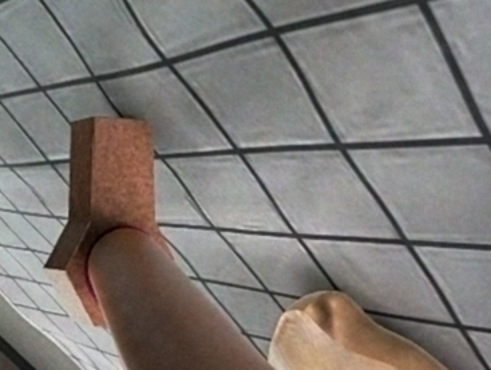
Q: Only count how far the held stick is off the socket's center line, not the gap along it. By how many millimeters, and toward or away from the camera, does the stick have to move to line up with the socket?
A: 3.2 mm away from the camera.
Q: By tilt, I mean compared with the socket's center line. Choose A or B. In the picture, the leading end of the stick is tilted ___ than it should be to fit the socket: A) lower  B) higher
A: B
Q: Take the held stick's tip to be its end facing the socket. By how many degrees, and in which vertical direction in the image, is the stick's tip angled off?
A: 10° up
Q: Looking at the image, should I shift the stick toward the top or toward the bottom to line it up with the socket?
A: Shift it toward the bottom of the image.
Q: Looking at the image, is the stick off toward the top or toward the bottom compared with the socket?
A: It's off toward the top of the image.
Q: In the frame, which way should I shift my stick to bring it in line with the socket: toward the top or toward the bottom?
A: bottom
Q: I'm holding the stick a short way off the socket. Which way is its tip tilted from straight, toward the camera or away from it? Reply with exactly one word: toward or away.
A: away
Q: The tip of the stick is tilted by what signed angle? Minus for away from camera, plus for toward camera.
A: -21°
